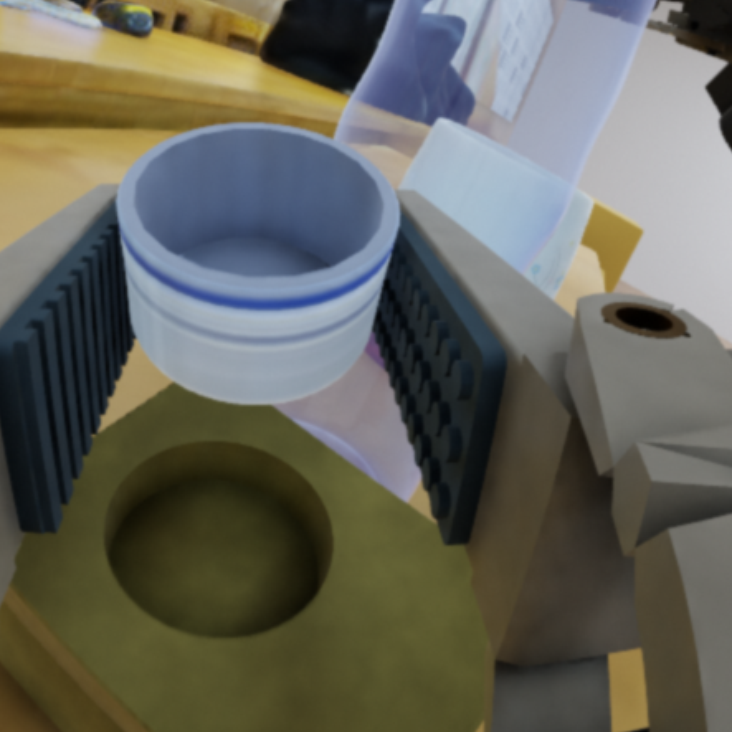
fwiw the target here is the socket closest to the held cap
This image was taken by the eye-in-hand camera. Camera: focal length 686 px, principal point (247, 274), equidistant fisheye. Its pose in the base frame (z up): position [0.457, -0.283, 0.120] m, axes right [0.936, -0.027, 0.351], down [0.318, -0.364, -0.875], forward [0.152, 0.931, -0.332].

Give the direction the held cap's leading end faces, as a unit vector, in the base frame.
[0.30, 0.36, -0.88]

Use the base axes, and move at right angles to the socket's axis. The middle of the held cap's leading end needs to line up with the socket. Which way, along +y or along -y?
-y

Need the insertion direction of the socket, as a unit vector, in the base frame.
[0.24, 0.30, -0.92]

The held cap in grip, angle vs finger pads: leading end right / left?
left

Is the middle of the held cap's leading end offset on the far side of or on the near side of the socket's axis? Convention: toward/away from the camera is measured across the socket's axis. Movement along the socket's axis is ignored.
far side

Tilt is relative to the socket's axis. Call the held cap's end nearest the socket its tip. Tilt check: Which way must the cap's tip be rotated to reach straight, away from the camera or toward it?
The tip must be rotated 4° toward the camera.

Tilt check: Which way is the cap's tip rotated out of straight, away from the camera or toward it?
The tip is rotated 4° away from the camera.

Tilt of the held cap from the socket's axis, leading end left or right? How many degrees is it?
3° right

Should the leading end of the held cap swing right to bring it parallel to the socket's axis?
no

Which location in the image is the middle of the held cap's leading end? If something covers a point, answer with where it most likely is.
(251, 314)

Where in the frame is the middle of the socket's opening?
(219, 531)

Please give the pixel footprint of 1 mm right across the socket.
6.2

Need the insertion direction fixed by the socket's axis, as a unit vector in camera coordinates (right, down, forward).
[-0.11, 0.77, 0.62]

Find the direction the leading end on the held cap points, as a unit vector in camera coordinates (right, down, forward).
[-0.04, 0.74, 0.68]

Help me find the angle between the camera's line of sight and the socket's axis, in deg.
30

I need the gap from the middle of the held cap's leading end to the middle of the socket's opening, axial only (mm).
34

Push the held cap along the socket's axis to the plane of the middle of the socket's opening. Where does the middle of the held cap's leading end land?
(228, 458)

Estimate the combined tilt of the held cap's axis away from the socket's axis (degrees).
5
